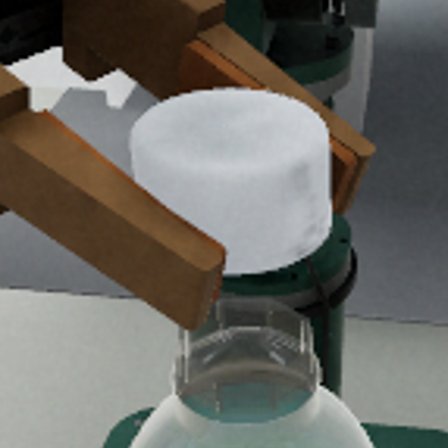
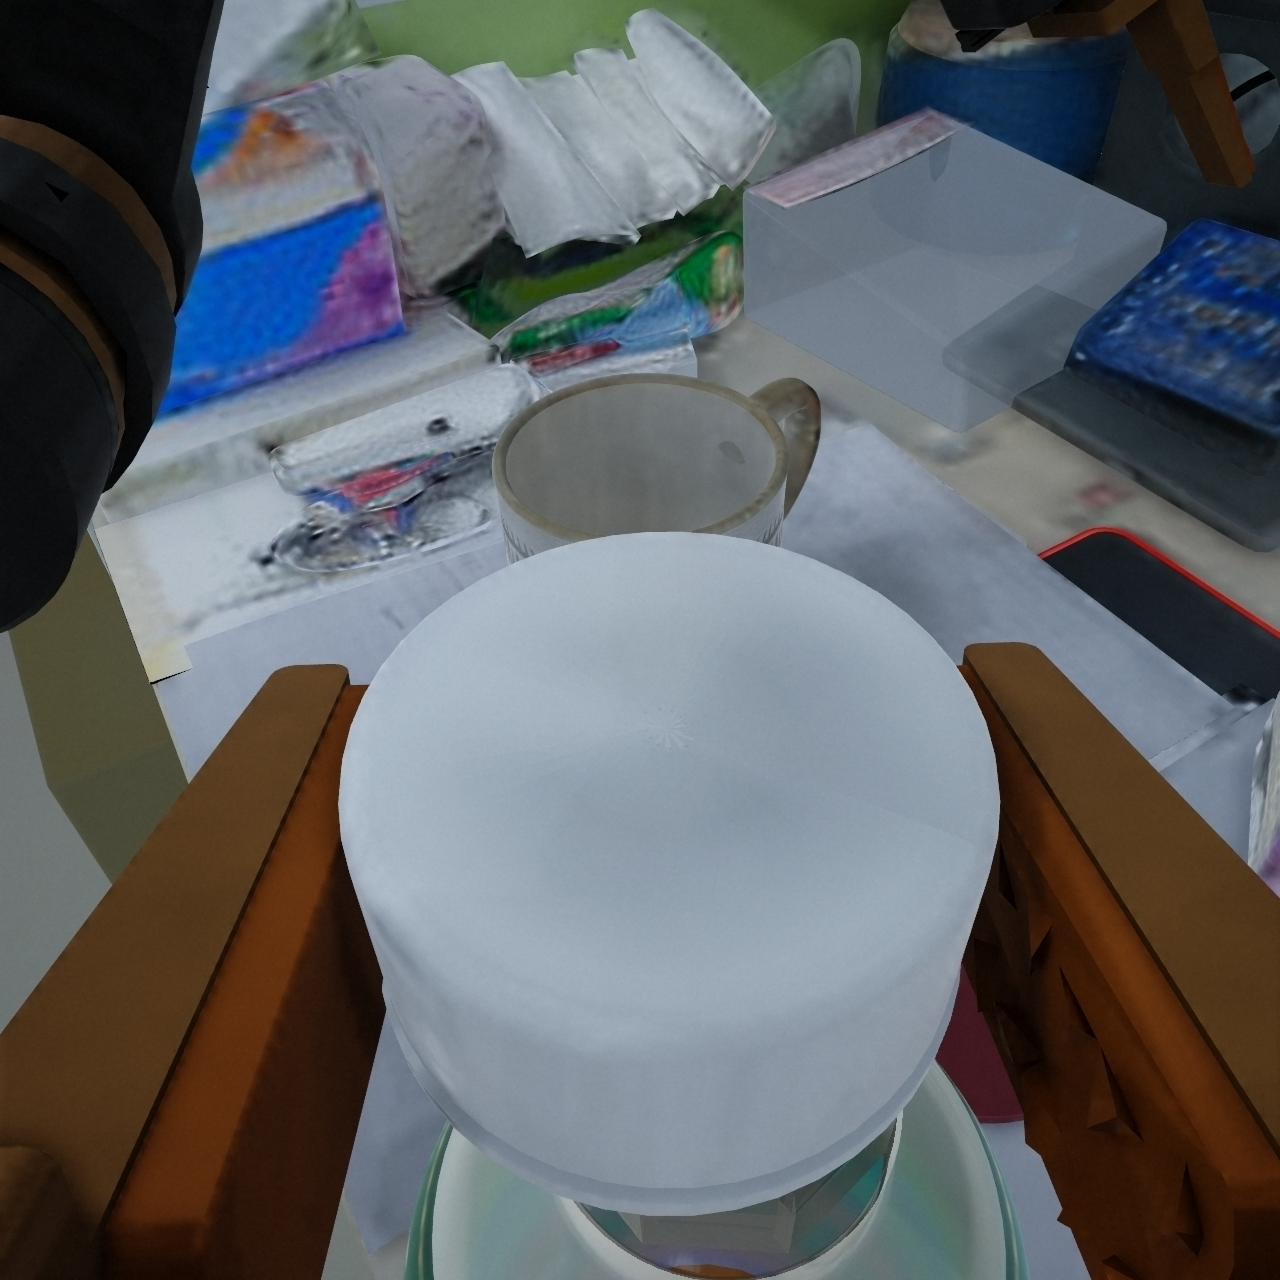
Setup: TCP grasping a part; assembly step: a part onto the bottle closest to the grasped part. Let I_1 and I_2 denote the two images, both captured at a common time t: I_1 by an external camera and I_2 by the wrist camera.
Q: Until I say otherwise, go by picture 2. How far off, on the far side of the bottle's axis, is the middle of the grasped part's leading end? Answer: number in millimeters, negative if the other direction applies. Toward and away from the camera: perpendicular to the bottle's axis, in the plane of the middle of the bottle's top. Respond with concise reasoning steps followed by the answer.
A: Picture 2: lower end at [667, 919], bottle at [720, 1030]
Picture 1: lower end at [237, 221], bottle at [244, 336]
Let g be the gap along the axis, d the offset away from picture 2's camera, and s the offset to the right in picture 2
s ≈ -3.3 mm
In picture 2 it looks 5.5 mm out along the axis: 0.44 g + 0.9 d + 0.04 s = 5.5
In picture 1 it looks 18.6 mm out along the axis: 0.77 g - 0.45 d - 0.45 s = 18.6
Solving: g = 20.1 mm, d = -3.6 mm
Answer: -3.6

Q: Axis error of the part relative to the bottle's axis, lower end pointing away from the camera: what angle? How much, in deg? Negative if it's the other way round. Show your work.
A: Lower end at [667, 919]
10 mm back along its center line: [666, 809]
If it were straight, that would be at [665, 808]
The difference has a component of 1.2 px toward the camera
At about 16.97 px/mm, that's 1.2 / 16.97 = 0.1 mm
Its tail end leans asin(0.1 / 10) = 1° that way, so its lower end points away from the camera
Answer: 1

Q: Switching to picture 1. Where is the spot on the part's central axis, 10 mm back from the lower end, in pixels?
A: [232, 164]

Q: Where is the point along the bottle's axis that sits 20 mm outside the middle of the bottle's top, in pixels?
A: [238, 238]

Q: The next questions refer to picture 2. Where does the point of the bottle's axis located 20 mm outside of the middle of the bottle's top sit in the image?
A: [728, 868]

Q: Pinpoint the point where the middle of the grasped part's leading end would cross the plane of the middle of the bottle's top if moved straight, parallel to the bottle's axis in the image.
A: [670, 1078]

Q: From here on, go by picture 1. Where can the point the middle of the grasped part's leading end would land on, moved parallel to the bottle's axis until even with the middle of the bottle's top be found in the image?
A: [243, 319]
